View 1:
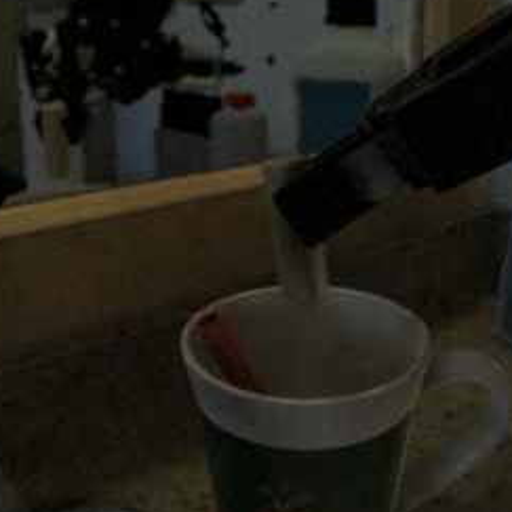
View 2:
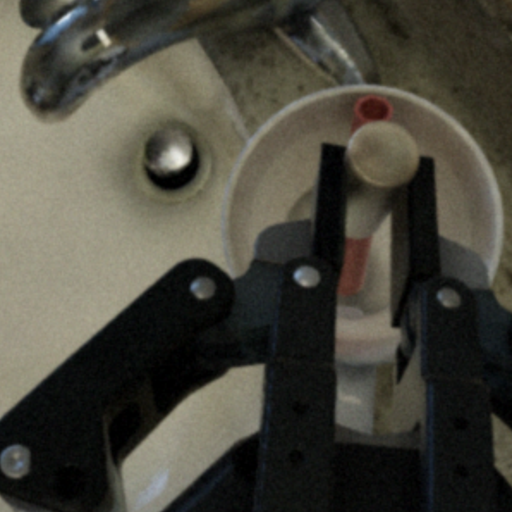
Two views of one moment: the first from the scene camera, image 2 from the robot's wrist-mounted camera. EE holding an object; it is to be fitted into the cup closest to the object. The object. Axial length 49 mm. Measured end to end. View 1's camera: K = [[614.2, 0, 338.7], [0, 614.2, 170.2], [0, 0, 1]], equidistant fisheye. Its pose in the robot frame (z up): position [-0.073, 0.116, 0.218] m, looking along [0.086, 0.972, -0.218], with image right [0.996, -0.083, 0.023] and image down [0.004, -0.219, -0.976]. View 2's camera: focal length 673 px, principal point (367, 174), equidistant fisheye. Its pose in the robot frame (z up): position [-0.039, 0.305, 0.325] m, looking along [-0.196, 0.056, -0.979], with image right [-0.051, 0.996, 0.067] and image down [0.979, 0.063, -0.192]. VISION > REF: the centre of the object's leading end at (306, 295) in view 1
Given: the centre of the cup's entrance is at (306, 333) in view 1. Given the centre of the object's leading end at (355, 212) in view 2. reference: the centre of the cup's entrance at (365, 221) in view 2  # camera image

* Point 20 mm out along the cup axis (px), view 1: (306, 284)
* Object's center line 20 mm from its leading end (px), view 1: (297, 241)
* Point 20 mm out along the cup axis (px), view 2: (369, 213)
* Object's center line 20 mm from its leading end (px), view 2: (365, 191)
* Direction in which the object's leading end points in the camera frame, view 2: [-0.15, 0.33, 0.93]
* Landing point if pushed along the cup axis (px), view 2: (352, 219)
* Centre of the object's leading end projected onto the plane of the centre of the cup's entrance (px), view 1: (306, 339)
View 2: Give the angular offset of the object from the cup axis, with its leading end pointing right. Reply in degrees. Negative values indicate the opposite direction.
-5
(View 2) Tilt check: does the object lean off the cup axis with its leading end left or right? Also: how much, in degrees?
5° left
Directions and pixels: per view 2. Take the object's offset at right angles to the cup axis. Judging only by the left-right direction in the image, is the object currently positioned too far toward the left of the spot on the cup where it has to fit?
Yes
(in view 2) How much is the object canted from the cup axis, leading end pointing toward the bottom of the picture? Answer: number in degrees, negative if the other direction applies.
+8
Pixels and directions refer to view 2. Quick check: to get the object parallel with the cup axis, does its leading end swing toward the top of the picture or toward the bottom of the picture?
Up
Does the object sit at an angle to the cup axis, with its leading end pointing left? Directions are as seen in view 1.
No
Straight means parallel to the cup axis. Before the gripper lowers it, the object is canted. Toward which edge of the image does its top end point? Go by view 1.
Left
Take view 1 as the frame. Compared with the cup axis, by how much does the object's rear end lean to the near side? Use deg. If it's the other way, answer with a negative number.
-4
